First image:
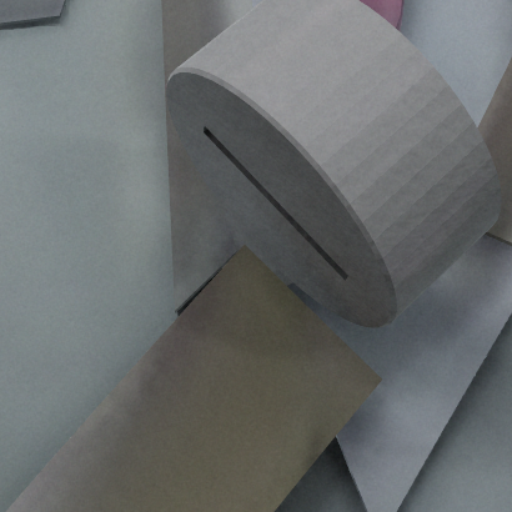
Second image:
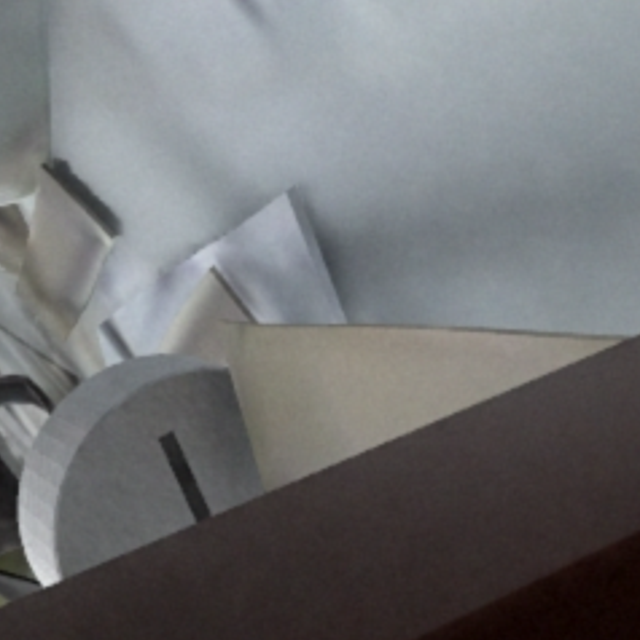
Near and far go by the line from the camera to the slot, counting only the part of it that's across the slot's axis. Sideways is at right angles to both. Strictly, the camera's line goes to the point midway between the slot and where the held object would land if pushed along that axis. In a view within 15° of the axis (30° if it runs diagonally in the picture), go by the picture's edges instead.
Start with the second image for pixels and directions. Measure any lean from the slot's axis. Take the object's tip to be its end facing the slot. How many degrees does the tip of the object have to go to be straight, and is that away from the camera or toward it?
9.1°, toward the camera

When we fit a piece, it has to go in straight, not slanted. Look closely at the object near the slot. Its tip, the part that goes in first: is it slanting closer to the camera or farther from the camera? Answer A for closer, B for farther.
B

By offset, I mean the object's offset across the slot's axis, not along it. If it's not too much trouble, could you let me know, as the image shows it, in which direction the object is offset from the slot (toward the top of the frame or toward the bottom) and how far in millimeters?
Toward the top of the frame, 18 mm

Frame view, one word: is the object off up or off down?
up

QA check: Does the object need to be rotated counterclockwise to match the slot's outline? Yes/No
Yes
